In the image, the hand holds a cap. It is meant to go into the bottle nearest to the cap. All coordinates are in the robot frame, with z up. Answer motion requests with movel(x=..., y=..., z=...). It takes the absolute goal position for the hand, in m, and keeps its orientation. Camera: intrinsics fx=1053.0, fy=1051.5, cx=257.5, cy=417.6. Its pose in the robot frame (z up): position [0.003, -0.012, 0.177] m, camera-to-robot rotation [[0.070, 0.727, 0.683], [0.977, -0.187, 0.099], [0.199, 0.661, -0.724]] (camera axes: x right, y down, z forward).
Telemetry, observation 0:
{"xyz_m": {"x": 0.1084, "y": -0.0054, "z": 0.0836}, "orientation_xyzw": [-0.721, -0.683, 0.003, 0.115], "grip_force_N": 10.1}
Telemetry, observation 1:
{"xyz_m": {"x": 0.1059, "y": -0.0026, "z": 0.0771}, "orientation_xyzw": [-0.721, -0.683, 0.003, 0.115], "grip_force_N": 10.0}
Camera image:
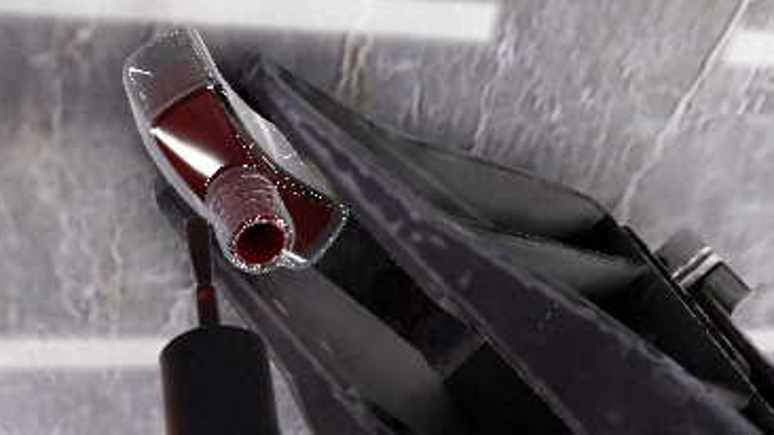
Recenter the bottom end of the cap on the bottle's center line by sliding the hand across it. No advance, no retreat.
movel(x=0.1128, y=0.0070, z=0.0771)
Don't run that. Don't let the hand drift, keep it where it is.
movel(x=0.1059, y=-0.0026, z=0.0771)
